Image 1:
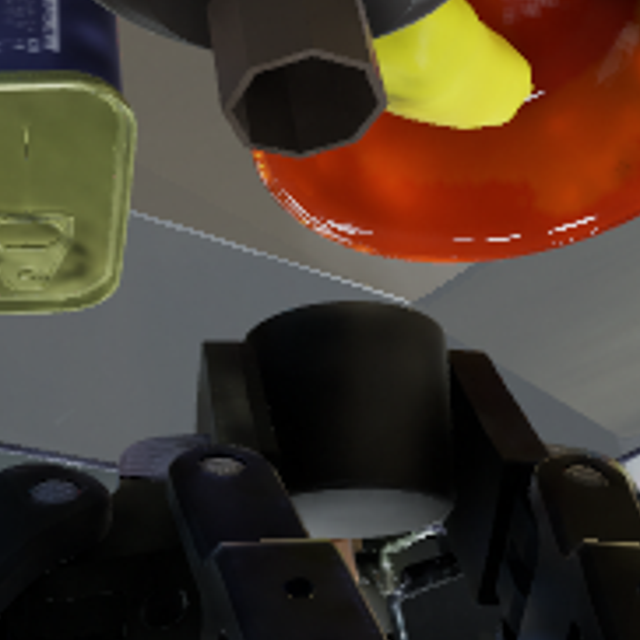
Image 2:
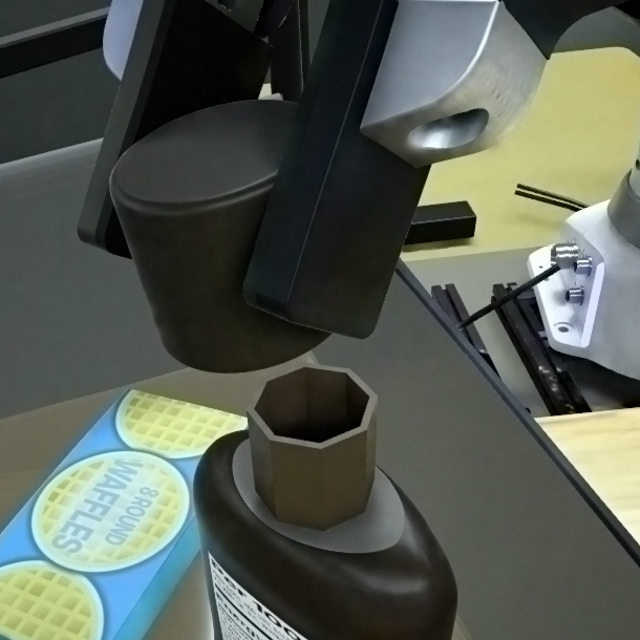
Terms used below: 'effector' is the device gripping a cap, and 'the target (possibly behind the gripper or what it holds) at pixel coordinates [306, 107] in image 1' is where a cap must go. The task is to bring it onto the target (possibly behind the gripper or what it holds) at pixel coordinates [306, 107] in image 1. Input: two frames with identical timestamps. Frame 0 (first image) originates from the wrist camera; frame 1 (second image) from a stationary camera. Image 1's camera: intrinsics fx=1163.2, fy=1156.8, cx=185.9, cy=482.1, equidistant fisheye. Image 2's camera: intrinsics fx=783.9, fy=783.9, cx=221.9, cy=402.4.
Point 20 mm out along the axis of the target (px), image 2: [308, 318]

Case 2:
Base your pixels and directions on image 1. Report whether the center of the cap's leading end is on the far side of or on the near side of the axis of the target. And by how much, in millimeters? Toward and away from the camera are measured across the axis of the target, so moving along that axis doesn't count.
Far side, 16.0 mm
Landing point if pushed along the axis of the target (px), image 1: [312, 171]
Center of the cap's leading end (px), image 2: [254, 308]
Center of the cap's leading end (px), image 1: [343, 343]
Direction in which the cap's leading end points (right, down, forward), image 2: [0.25, 0.71, 0.66]
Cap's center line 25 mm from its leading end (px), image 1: [349, 506]
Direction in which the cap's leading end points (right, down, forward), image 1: [0.01, -0.96, 0.28]
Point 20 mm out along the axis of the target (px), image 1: [326, 213]
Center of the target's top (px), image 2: [311, 402]
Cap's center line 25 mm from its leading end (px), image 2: [213, 159]

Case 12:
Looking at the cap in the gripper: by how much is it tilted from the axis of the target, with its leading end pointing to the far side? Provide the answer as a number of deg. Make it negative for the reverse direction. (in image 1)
-5.1

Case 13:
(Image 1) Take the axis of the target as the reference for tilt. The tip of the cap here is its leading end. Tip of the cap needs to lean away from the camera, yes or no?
Yes
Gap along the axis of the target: 32.4 mm

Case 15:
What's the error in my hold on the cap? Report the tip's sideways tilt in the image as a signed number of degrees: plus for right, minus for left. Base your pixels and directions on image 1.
6.6°

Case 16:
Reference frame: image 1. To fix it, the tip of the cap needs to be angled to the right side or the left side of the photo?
It needs to be angled to the left side.
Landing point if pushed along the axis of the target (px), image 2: [268, 455]
